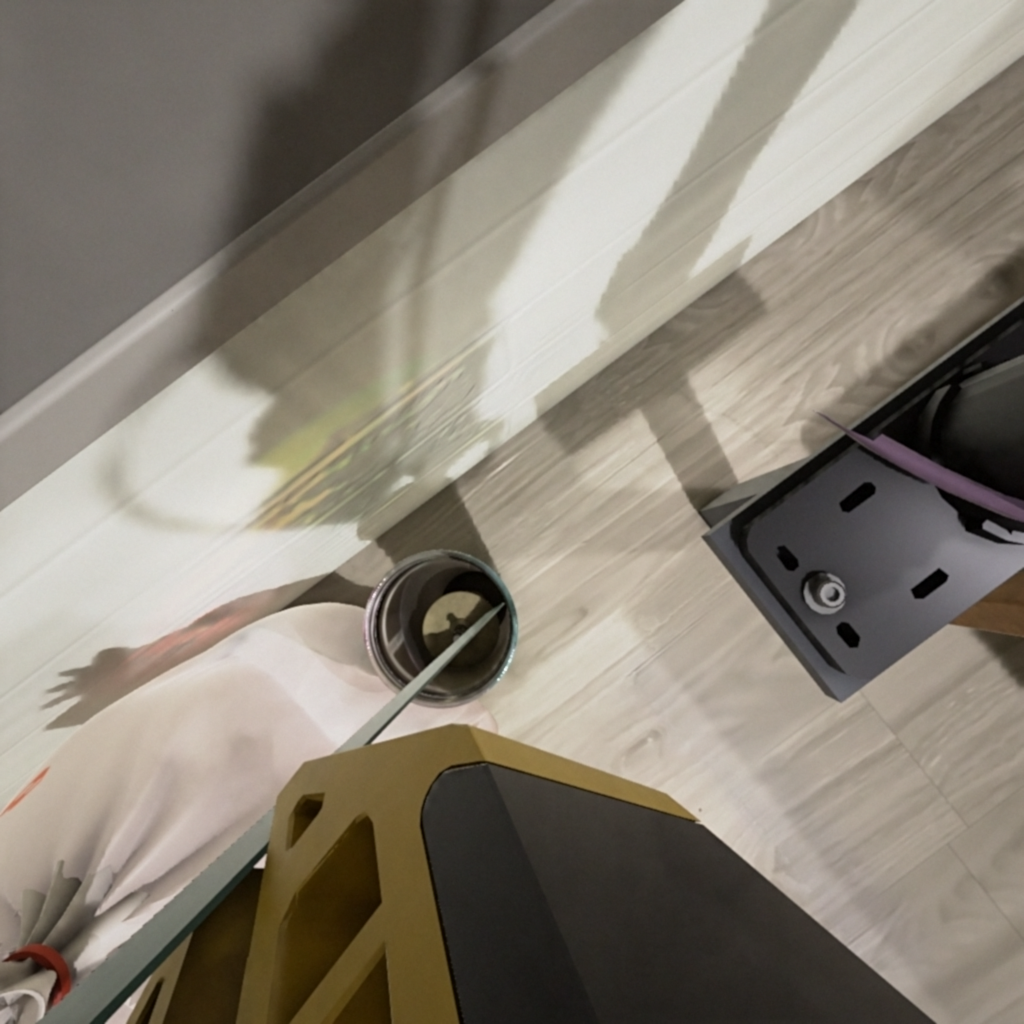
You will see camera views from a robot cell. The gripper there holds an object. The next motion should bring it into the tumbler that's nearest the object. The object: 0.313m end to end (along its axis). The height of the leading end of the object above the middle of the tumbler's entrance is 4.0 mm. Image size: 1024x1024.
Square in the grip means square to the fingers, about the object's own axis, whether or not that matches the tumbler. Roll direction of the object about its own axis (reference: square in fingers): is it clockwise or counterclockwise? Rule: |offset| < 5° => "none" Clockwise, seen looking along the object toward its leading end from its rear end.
clockwise
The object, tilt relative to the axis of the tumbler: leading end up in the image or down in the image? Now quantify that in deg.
0°
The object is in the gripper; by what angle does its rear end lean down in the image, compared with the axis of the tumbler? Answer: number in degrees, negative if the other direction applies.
0
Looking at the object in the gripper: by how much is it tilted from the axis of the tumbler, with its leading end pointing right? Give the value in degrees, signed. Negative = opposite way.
1
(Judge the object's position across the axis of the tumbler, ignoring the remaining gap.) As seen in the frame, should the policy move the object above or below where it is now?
Below
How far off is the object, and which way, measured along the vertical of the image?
12.7 mm toward the top
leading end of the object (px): (496,607)
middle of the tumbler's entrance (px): (439,628)
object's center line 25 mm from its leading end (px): (492,612)
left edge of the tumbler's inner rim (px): (366,627)
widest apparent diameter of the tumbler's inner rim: 150 px
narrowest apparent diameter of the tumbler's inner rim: 146 px
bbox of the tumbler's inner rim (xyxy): [366, 554, 513, 704]
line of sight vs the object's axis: 8°
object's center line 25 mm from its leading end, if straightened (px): (492,611)
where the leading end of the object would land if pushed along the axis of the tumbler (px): (497,607)
